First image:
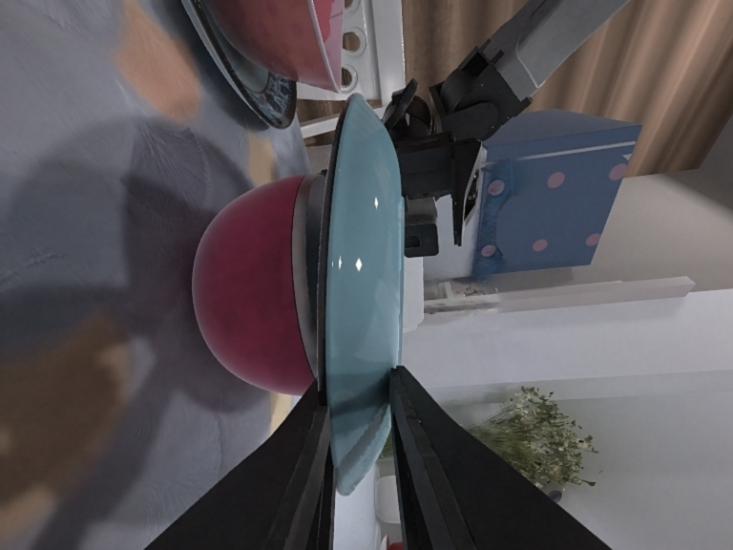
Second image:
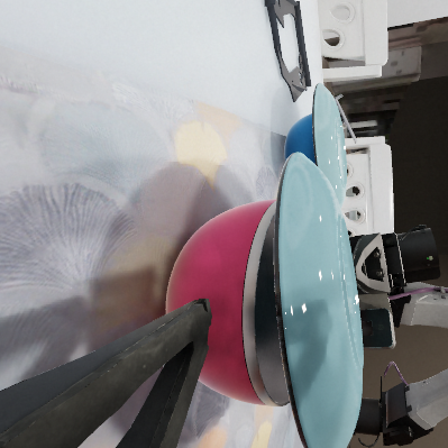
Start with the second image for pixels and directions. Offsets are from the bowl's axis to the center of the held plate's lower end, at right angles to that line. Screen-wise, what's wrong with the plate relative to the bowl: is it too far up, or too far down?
It's too far up on the screen.
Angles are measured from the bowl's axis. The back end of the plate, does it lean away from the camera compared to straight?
Yes
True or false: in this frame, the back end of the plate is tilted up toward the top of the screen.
True
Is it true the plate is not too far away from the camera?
No
